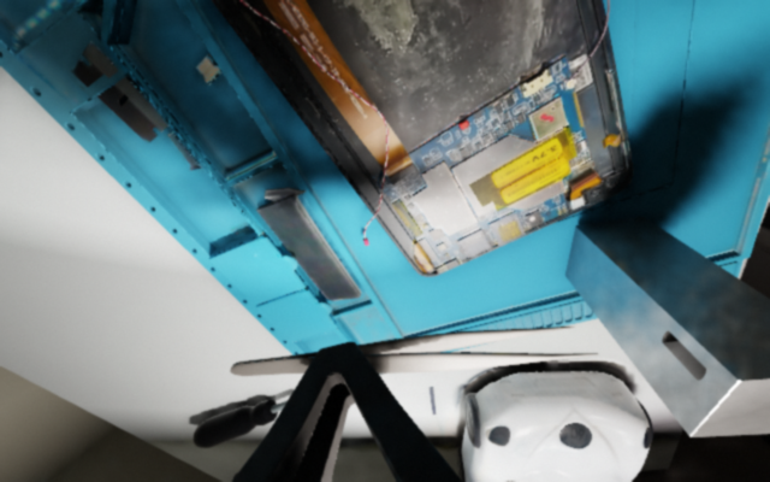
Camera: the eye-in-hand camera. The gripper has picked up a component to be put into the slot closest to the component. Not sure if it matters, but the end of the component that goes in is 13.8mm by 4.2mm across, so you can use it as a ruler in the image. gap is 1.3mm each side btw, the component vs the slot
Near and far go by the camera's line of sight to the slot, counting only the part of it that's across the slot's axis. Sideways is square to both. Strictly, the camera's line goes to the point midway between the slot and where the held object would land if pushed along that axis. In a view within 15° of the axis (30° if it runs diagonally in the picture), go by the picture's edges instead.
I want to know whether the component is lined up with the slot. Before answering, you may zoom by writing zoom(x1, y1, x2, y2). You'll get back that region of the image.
zoom(400, 90, 770, 460)
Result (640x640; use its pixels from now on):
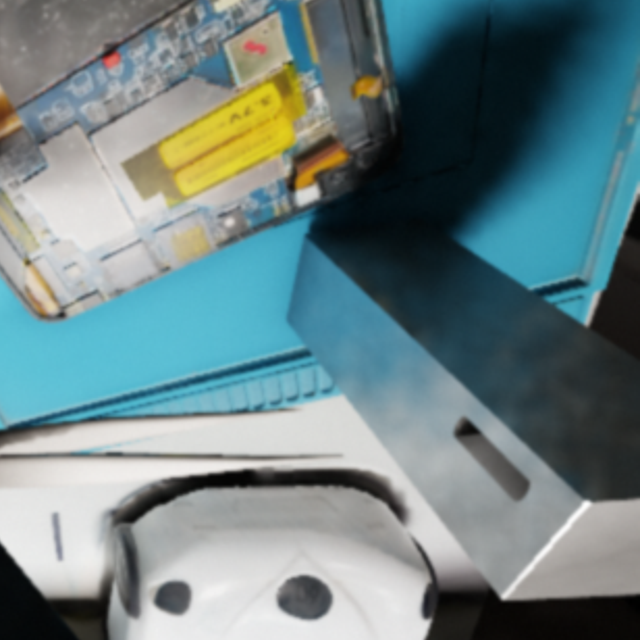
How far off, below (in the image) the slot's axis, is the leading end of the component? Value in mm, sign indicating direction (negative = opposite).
-7
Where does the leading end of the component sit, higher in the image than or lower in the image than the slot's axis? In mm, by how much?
7 mm higher
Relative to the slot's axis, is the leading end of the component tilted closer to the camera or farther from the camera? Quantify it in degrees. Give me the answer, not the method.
2° farther
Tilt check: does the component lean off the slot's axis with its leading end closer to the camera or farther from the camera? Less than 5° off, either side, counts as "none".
none
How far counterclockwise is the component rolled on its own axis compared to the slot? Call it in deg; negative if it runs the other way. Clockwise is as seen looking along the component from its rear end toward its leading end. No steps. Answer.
9
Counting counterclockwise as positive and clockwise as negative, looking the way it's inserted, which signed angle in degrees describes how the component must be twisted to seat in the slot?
-9°
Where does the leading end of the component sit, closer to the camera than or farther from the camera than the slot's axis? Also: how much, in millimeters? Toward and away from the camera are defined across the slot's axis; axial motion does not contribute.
6 mm closer
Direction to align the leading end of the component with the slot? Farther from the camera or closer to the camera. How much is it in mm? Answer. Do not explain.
6 mm farther
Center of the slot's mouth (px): [488, 456]
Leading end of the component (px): [322, 431]
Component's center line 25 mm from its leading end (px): [197, 442]
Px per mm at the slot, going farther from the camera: 3.9
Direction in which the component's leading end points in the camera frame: [0.99, -0.13, -0.09]
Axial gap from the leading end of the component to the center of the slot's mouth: 32 mm
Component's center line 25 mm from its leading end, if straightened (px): [196, 442]
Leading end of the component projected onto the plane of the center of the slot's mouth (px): [495, 415]
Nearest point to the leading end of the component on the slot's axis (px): [320, 470]
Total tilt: 2°
